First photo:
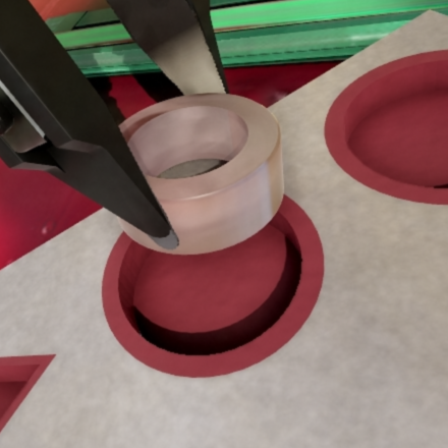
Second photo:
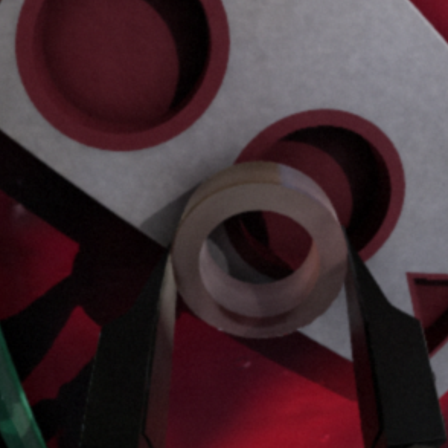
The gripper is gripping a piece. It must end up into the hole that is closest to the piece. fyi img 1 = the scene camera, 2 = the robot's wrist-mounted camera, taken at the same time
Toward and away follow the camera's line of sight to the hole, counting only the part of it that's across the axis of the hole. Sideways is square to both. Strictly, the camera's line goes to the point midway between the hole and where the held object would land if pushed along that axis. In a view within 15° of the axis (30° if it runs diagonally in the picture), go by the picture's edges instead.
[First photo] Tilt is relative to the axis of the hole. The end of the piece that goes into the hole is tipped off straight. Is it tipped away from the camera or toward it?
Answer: toward
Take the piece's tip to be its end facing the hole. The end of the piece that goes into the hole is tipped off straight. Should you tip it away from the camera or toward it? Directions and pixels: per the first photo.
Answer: away
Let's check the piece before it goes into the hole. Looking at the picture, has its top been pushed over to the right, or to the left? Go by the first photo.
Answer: Right
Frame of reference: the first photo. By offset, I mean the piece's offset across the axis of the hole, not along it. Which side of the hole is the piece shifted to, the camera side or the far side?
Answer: The far side, 17.3 mm.
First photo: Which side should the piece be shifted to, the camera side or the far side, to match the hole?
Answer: The camera side, 17.3 mm.
